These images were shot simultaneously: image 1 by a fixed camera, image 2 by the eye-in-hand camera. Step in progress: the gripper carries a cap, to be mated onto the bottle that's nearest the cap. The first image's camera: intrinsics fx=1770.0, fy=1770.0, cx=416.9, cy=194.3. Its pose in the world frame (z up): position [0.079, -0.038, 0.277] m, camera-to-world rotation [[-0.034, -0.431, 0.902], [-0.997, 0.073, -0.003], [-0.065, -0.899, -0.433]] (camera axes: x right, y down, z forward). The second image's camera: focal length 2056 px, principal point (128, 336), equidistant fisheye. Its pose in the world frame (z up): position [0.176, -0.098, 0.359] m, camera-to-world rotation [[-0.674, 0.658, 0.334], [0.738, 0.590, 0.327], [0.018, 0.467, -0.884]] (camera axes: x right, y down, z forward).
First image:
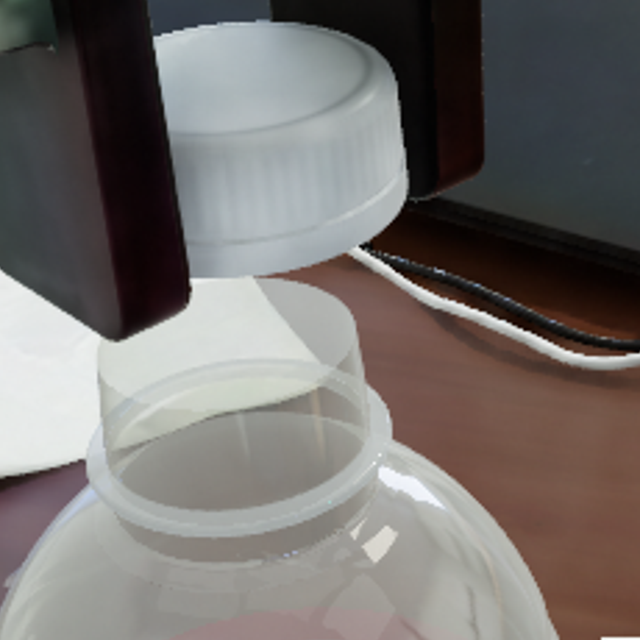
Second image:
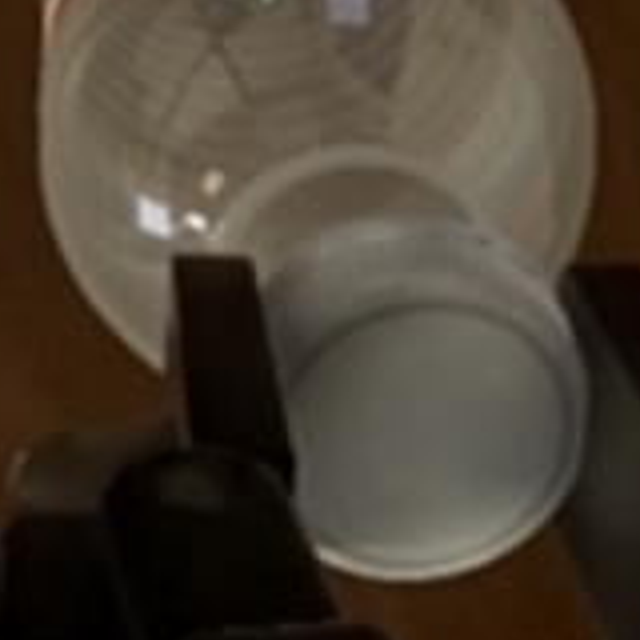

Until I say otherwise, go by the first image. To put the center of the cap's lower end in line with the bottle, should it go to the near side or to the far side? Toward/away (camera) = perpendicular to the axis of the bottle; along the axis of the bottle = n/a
Far side
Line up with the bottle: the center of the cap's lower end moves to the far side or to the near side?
Far side
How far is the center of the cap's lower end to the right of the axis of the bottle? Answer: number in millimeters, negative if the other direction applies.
3.2
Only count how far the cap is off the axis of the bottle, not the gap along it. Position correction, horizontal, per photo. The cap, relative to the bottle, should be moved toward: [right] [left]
Left
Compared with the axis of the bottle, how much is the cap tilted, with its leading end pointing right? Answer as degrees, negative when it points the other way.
0
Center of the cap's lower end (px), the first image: (244, 199)
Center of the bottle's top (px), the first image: (226, 339)
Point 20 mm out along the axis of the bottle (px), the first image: (201, 146)
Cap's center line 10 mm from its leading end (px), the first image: (232, 95)
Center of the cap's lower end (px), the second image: (401, 370)
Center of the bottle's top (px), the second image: (370, 339)
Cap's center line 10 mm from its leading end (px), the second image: (419, 428)
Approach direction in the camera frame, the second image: [-0.02, -0.47, 0.88]
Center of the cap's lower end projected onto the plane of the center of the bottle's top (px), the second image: (377, 282)
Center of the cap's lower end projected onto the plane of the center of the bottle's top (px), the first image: (263, 361)
